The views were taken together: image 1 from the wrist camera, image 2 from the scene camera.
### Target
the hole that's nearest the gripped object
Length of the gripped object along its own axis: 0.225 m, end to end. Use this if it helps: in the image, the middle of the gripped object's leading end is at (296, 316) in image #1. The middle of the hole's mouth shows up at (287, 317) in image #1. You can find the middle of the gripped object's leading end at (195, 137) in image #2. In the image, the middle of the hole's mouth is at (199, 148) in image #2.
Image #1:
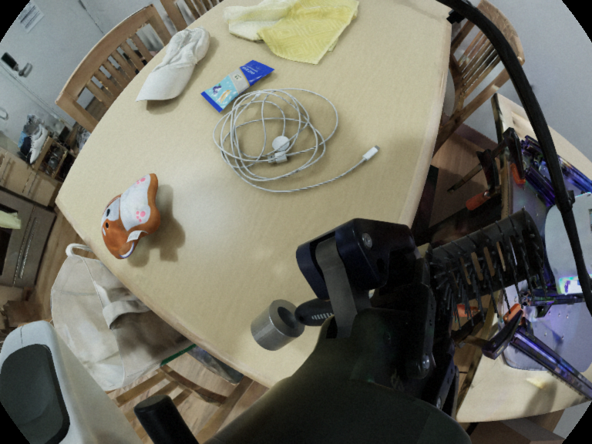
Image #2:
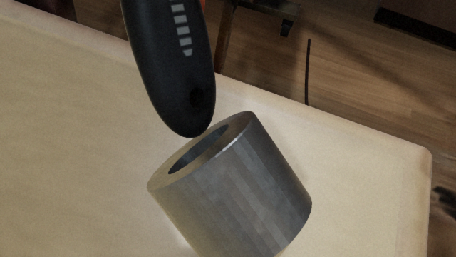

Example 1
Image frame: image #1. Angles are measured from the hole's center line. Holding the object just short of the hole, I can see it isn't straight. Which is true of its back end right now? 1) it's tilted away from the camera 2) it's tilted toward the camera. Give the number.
2
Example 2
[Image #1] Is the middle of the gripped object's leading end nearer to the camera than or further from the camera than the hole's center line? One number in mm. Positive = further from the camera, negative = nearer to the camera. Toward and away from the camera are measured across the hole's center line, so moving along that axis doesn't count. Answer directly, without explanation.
8
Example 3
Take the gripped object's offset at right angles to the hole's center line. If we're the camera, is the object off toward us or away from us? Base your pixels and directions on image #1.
away from us
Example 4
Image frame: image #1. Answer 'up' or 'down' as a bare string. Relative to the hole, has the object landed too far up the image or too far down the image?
down
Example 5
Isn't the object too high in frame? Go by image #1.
No
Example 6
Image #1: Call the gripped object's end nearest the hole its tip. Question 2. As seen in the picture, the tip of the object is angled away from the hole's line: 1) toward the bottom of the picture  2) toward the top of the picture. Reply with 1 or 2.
2
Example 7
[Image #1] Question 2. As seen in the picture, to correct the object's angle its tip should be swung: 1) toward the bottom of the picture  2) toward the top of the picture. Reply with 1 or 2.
1
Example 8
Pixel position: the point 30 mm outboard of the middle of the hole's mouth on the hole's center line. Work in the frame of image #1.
(305, 302)
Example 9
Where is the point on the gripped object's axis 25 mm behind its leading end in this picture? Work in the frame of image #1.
(313, 313)
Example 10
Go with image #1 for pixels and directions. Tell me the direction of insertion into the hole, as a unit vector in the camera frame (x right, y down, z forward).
[-0.59, 0.69, 0.42]
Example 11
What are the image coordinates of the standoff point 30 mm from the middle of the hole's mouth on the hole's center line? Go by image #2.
(147, 76)
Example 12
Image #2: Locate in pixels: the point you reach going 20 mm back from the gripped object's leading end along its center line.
(182, 84)
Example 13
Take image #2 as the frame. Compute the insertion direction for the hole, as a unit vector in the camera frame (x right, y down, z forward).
[0.56, 0.80, 0.21]
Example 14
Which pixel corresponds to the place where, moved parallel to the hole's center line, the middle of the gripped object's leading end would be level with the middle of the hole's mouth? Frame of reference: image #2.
(199, 141)
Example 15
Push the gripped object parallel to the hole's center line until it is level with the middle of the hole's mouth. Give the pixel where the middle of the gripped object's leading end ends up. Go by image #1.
(294, 317)
